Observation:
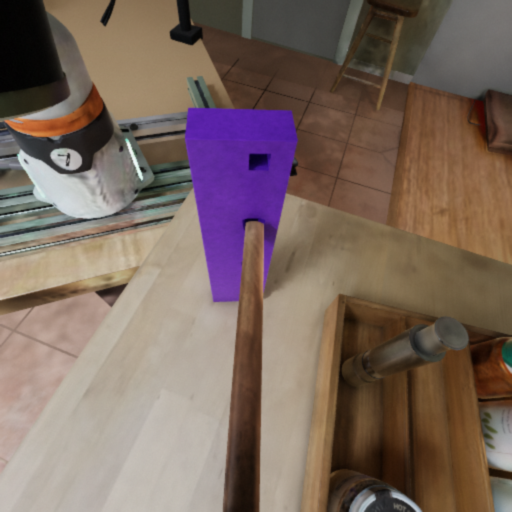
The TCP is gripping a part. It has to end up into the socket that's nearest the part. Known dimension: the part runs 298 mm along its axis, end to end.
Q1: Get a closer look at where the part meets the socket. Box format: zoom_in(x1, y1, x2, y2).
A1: zoom_in(190, 200, 290, 300)
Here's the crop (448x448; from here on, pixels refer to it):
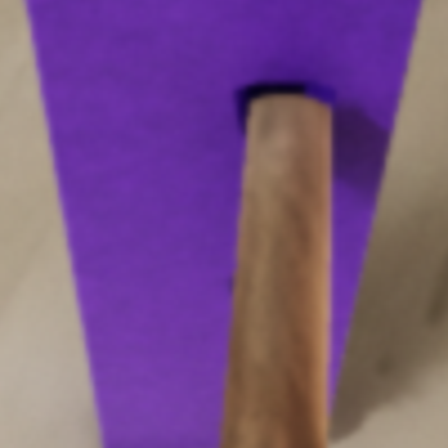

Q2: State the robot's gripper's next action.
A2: Tilt the part's tail end 5° right, pivoting on its leading end. Move the part 2 mm to the far side. Then slide it straight in.

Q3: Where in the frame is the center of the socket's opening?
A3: [284, 112]

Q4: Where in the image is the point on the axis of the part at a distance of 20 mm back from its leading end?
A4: [283, 223]

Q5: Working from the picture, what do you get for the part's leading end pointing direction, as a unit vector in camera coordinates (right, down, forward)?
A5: [0.04, -0.86, 0.51]

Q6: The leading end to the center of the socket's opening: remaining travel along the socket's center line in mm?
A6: 3 mm
